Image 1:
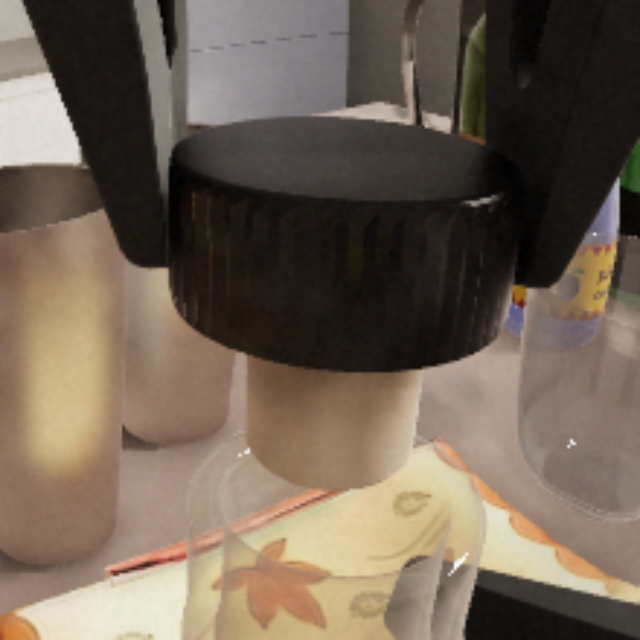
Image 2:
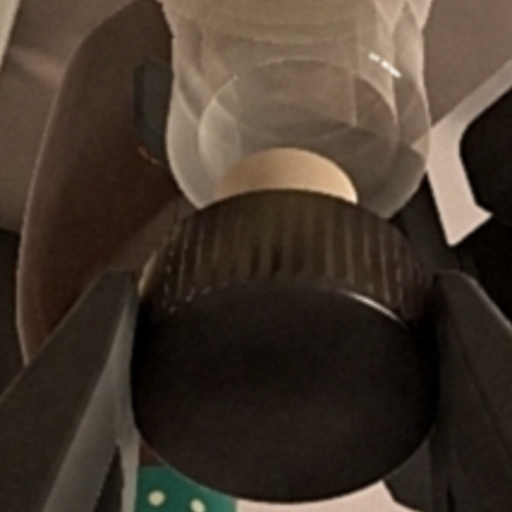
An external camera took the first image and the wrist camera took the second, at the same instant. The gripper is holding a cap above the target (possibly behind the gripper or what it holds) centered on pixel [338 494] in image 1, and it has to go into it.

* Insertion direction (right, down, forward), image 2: [0.01, -0.47, 0.88]
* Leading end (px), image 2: [285, 200]
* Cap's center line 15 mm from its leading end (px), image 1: [339, 294]
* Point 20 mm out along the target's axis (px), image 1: [355, 308]
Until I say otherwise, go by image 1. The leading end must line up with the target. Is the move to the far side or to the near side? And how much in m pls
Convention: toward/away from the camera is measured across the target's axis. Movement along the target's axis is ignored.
0.0019 m to the far side
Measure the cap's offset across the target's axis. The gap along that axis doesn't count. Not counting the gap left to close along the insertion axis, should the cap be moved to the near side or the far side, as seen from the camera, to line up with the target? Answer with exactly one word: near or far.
far
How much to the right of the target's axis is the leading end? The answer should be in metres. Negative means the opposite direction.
-0.0014
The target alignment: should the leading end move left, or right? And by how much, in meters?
0.0014 m right
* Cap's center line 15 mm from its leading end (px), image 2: [284, 300]
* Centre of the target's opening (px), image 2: [298, 148]
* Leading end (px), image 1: [328, 445]
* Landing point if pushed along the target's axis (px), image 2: [285, 160]
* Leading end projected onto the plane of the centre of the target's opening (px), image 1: [323, 505]
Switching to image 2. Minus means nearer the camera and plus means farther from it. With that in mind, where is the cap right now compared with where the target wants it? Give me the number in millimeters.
+1.8 mm
